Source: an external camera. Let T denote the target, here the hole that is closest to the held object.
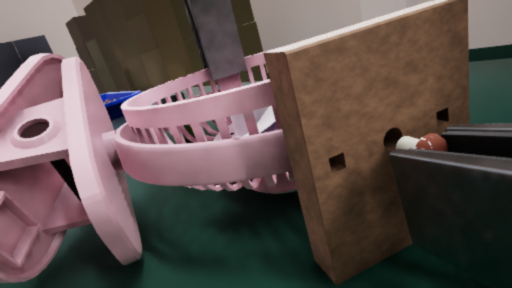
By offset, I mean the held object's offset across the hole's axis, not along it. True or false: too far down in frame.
True
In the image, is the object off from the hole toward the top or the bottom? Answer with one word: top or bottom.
bottom
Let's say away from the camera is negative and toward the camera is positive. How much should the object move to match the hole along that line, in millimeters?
+1.1 mm
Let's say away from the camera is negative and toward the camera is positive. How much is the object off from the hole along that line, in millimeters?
-1.1 mm
